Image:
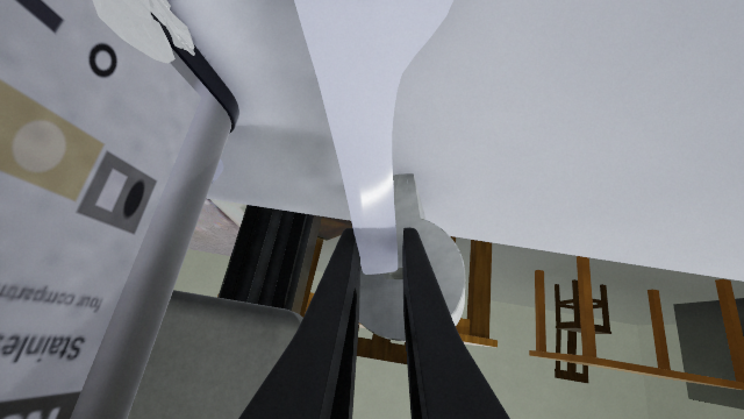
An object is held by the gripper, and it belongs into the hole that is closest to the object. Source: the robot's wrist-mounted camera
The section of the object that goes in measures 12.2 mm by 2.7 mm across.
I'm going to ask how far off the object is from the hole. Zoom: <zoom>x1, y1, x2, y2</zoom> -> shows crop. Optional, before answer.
<zoom>310, 200, 450, 340</zoom>
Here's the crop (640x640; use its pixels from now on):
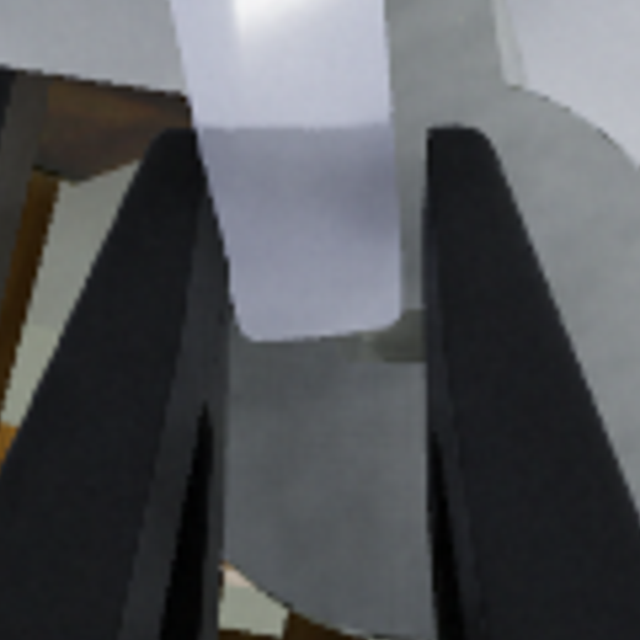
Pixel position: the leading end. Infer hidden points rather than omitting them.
(320, 327)
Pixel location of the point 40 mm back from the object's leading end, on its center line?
(310, 109)
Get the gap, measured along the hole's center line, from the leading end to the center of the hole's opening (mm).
17 mm
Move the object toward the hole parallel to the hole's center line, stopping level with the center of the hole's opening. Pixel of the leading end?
(364, 369)
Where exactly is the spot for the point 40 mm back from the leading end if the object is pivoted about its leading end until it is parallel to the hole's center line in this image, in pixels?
(154, 167)
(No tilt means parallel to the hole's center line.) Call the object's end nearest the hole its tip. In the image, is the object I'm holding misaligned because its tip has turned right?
No
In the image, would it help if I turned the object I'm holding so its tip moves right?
Yes
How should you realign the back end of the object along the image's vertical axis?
Tilt it down
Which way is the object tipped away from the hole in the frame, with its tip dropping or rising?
dropping
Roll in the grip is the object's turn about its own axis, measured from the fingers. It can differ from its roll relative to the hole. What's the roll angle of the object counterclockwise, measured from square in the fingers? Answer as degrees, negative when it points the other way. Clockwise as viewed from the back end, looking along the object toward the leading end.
6.3
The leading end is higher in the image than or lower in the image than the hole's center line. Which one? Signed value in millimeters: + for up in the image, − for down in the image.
-3
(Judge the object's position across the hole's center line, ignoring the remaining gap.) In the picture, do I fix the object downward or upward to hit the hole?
Fix it upward in the picture.
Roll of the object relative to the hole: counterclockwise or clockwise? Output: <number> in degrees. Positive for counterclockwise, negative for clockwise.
9.0
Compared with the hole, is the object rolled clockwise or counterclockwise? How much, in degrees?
counterclockwise, 9.0 deg
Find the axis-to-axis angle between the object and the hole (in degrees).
12.8 deg
